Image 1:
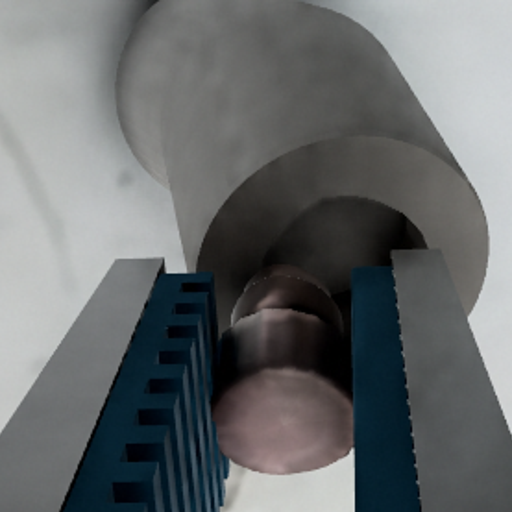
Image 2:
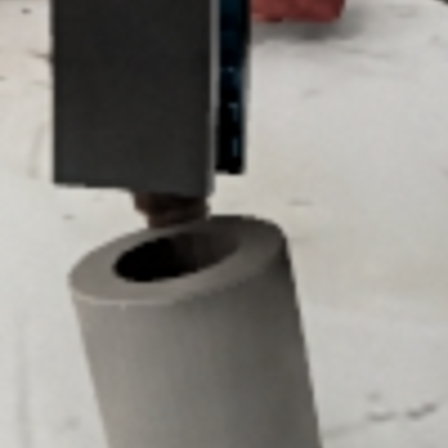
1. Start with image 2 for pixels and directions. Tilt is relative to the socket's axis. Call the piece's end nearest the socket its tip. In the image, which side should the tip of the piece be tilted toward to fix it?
Left
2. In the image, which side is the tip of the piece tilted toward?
Right
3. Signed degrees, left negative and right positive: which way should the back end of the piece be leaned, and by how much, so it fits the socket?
+2.8°
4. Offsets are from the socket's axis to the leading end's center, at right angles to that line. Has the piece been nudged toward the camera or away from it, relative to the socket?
Away from it
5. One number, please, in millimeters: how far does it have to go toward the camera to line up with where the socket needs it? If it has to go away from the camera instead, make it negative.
+5 mm
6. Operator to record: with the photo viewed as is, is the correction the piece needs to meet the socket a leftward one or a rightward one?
Leftward
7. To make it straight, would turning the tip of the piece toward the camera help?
No
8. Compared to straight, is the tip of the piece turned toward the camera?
Yes
